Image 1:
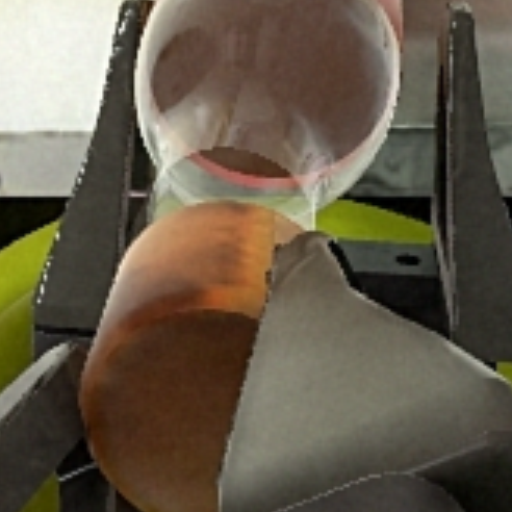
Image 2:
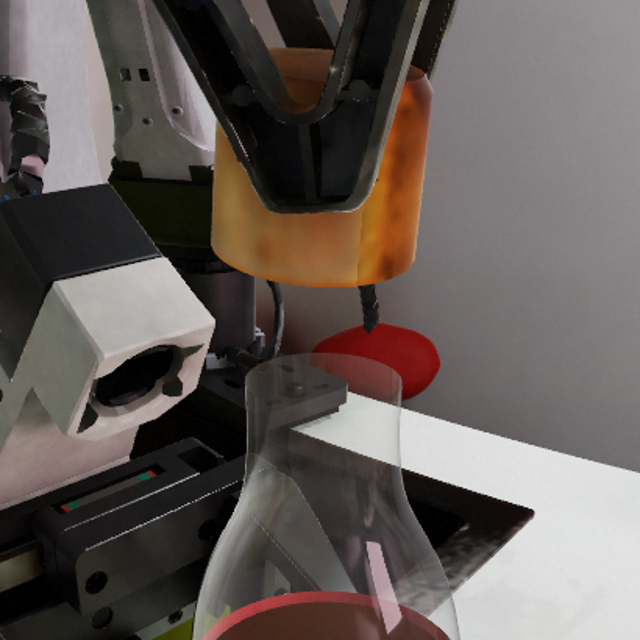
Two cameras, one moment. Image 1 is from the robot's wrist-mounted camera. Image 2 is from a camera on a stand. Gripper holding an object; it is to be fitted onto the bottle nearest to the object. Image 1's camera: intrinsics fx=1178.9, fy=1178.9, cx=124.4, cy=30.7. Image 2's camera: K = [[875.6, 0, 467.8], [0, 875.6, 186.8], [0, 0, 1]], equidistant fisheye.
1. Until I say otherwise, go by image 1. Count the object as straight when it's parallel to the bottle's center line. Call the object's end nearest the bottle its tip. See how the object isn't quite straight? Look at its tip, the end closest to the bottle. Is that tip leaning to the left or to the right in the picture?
Left
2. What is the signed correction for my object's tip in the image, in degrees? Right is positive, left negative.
2°
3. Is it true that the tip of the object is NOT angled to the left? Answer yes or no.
no
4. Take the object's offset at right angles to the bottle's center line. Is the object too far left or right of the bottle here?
right
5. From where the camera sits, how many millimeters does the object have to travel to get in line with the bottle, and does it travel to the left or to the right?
2.4 mm, to the left
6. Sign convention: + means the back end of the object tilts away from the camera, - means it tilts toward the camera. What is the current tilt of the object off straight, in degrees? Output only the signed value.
-8
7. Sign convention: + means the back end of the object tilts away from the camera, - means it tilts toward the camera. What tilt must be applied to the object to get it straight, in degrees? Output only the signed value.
+8
